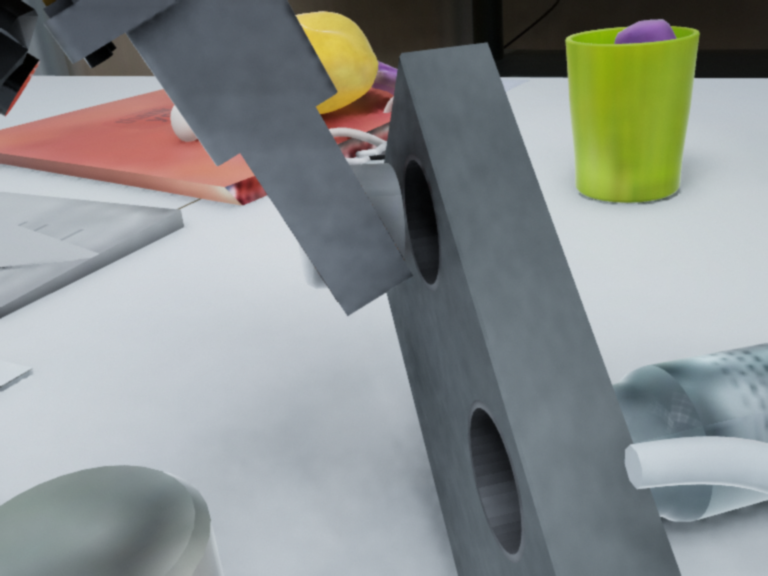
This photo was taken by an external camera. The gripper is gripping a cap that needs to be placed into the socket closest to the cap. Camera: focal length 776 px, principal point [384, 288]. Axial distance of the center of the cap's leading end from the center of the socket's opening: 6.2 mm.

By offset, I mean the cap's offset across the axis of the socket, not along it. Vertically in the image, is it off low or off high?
High

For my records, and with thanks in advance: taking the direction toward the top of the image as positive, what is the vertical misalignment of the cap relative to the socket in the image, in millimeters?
+0.9 mm

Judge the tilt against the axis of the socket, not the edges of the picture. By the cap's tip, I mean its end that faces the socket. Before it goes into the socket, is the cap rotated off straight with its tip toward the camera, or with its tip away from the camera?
It's rotated with its tip away from the camera.

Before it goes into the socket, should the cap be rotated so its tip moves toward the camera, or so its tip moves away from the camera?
It should be rotated so its tip moves toward the camera.

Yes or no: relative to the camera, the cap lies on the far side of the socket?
Yes

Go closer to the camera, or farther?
Closer.
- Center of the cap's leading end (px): [389, 223]
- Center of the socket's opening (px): [420, 222]
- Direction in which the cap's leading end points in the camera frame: [0.97, -0.08, 0.22]
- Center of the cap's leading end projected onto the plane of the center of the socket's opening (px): [416, 219]
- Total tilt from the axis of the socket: 6°
